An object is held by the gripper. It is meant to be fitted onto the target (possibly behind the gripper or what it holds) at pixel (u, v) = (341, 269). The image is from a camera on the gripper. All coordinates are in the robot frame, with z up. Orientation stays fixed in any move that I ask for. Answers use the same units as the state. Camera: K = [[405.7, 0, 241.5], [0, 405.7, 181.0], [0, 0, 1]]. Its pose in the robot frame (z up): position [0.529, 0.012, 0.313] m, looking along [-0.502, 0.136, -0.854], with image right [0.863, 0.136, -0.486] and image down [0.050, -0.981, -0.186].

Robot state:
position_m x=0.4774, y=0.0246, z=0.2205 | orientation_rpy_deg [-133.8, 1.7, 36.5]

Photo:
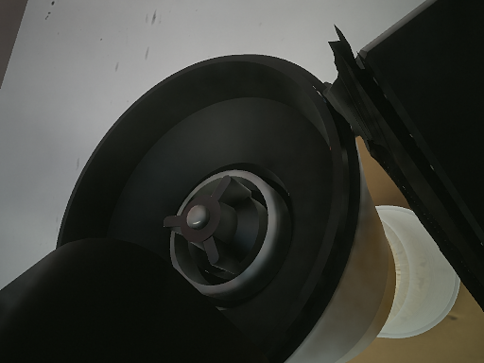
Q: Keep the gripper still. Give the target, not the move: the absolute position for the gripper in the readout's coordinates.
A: x=0.4774, y=0.0246, z=0.2205
